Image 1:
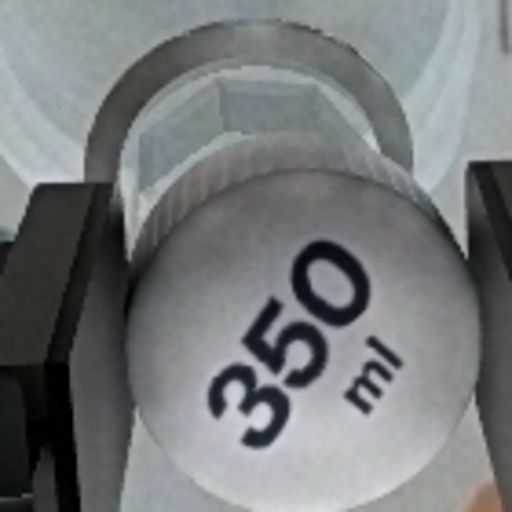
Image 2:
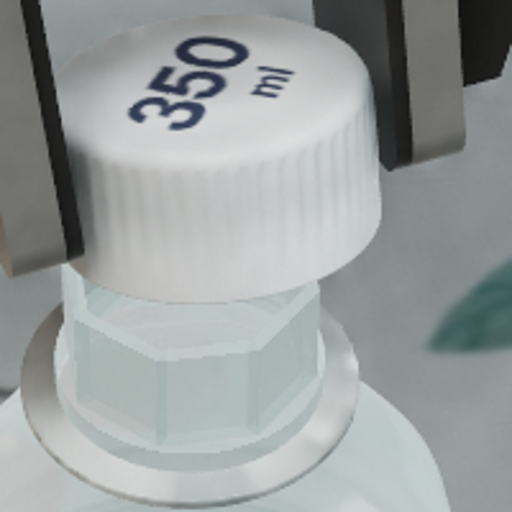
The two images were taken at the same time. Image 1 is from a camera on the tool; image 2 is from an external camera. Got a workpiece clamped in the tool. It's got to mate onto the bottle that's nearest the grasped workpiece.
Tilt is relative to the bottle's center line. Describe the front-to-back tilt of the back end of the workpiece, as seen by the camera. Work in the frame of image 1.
Leaning toward the camera
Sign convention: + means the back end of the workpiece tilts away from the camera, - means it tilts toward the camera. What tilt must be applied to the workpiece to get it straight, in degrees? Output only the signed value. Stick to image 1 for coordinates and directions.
+15
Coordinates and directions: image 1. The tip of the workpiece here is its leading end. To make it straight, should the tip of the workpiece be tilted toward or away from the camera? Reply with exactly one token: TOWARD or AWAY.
TOWARD
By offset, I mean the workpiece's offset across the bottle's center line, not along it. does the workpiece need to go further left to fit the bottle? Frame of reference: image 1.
yes
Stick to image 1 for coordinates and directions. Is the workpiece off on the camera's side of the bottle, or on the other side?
the other side
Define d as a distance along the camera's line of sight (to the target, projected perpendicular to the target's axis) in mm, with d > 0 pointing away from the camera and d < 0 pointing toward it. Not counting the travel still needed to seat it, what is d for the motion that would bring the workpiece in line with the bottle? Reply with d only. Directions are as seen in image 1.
-1.5
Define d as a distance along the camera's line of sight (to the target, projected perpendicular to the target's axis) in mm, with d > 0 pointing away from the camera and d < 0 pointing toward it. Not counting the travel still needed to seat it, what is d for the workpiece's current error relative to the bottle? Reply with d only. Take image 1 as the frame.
1.5
